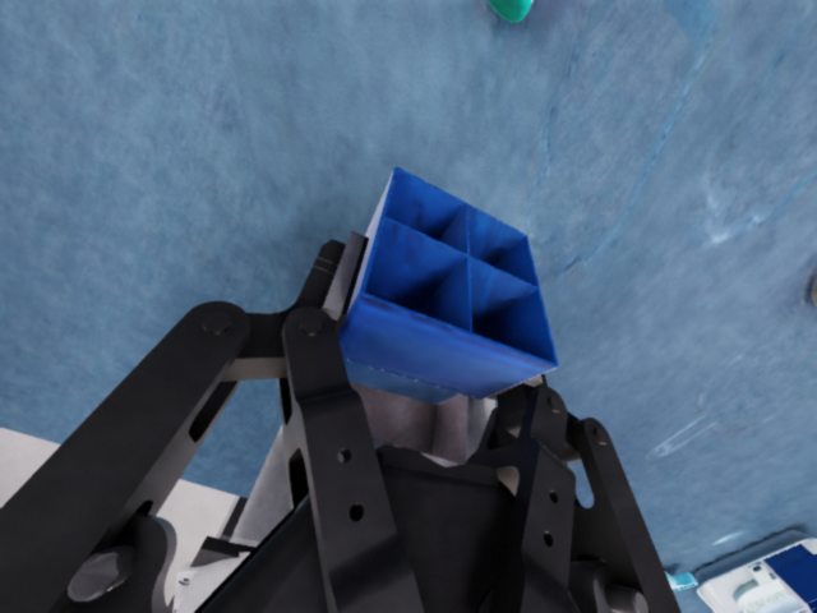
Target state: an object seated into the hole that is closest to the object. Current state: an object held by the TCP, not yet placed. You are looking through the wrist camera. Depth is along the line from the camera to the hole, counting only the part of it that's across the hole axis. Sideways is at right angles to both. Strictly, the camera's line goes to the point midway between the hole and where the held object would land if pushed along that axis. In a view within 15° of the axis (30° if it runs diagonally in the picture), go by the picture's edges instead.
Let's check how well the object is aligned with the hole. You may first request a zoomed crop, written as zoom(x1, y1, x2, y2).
zoom(170, 190, 580, 600)
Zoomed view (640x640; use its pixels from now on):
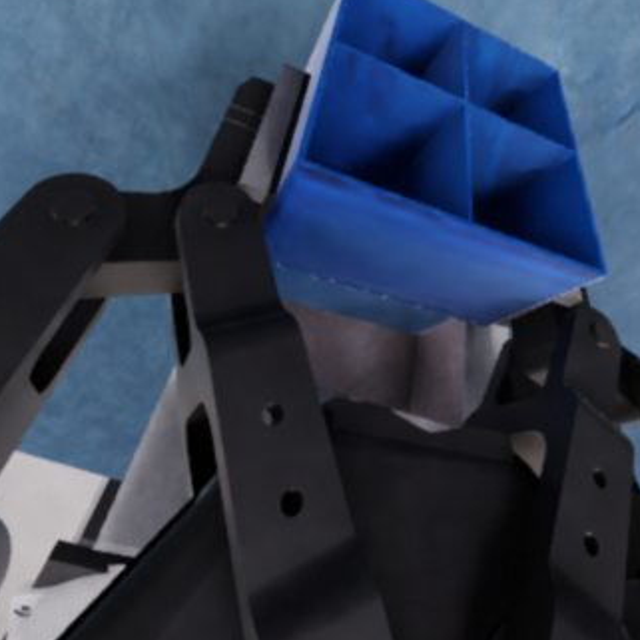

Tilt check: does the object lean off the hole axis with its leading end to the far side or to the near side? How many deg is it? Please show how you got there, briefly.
If it were straight, the object would be seen about 36° from end-on
It's seen about 36° from end-on
Its tail end leans 36 - 36 = 0°
=> 0 degrees

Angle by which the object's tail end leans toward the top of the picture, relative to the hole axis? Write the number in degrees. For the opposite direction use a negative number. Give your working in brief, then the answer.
Leading end at [356, 223]
50 mm back along its center line: [442, 128]
If it were straight, that would be at [440, 126]
The difference has a component of 3.3 px toward the bottom of the picture
At about 4.29 px/mm, that's 3.3 / 4.29 = 0.8 mm
Its tail end leans asin(0.8 / 50) = 1° that way, so its leading end points toward the top of the picture
=> -1

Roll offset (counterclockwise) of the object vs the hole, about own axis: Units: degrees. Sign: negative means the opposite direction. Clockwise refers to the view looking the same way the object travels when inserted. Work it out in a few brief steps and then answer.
Across its leading end, its midline runs from [265, 192] to [437, 251]
Matched to the hole, that would run from [267, 186] to [437, 257]
So it's rolled about 4° counterclockwise
=> 4

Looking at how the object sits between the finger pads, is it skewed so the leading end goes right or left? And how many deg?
0 degrees

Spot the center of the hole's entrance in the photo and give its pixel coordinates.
[377, 285]

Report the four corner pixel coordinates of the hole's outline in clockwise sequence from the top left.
[308, 167], [469, 235], [462, 429], [238, 361]

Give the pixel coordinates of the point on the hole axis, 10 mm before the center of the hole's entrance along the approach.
[392, 273]

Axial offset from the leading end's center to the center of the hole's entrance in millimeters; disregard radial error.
3.3 mm

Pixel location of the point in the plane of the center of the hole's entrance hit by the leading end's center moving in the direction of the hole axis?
[352, 228]

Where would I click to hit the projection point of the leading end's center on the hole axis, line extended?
[382, 281]
